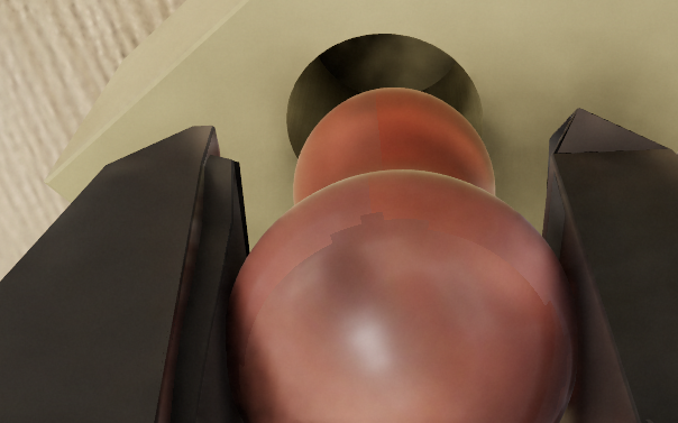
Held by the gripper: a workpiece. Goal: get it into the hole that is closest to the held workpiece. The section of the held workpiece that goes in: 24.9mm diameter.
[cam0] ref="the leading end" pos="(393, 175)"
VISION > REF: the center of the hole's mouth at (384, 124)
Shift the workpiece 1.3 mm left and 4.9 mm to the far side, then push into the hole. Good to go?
Not yet. That move goes the wrong way. Tilt the workpiece's tail end 16.0° to the far side, pivoting on its leading end. Move the workpiece 1.3 mm left and 4.9 mm to the near side. Then push it straight in.
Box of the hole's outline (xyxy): [286, 33, 482, 205]
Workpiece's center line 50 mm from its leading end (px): (402, 359)
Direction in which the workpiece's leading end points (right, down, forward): [-0.01, -0.26, 0.97]
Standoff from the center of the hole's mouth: 4.8 mm
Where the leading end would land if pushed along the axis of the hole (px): (393, 156)
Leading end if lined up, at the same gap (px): (384, 142)
